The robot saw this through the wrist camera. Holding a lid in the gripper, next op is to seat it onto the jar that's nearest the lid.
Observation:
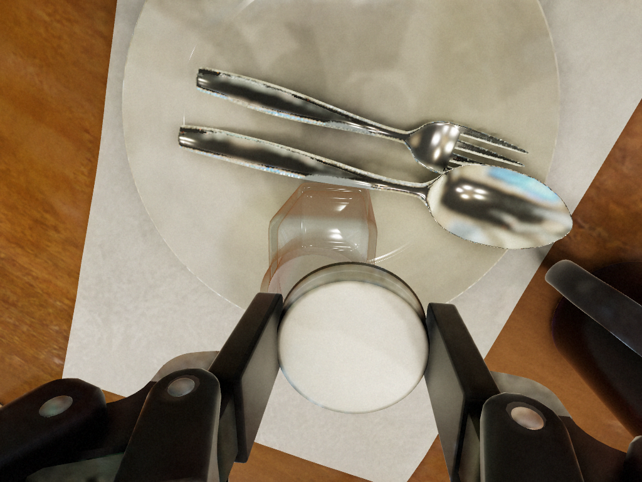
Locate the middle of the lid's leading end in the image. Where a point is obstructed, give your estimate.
(351, 329)

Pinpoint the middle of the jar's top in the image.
(314, 300)

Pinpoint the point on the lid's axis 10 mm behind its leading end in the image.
(350, 348)

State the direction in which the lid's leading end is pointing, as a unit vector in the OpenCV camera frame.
[0.09, -0.29, 0.95]

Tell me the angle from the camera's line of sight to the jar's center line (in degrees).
28

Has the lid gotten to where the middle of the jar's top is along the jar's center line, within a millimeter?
no

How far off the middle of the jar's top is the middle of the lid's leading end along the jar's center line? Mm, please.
12.9 mm

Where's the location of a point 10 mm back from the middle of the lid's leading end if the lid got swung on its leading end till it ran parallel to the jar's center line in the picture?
(351, 349)

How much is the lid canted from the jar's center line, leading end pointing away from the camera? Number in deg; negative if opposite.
1

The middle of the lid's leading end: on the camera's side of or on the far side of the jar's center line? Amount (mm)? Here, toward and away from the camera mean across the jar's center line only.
1.3 mm to the far side
